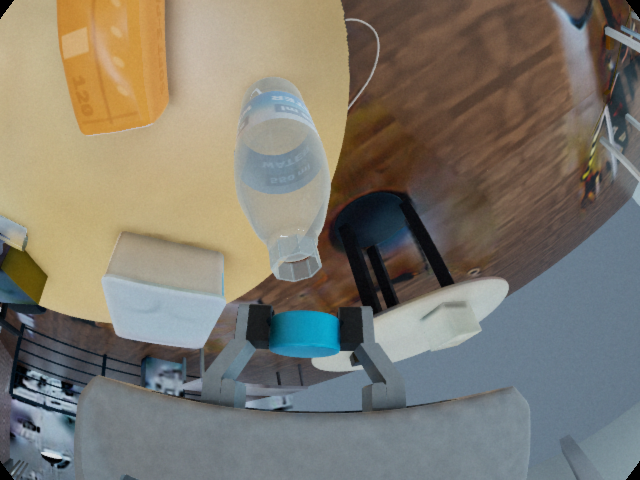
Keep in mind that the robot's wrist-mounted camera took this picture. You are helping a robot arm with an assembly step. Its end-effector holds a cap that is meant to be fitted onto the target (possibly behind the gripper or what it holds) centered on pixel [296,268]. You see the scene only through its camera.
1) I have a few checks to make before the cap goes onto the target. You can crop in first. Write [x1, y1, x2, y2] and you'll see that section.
[190, 170, 370, 350]
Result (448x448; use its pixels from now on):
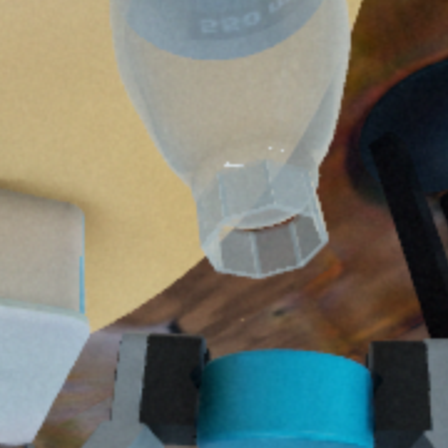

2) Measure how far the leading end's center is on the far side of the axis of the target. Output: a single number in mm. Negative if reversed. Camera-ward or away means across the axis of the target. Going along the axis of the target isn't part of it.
4.1

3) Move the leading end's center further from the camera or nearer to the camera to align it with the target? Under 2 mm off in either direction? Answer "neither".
nearer

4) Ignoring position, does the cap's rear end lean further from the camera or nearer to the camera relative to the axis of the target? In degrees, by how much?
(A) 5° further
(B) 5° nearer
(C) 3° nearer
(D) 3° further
A

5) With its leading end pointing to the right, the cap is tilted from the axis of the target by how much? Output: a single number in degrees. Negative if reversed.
12

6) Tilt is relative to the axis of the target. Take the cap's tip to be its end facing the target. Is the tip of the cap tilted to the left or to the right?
The tip is tilted to the right.

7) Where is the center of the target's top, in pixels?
[265, 244]

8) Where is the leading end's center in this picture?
[286, 374]

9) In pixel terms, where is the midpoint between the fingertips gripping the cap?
[287, 342]

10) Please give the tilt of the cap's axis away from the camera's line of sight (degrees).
73°

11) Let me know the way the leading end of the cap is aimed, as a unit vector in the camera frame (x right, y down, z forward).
[0.01, -0.83, 0.56]

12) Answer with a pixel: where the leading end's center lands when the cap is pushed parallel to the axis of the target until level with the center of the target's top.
[265, 255]

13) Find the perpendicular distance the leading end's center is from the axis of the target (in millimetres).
4.1 mm
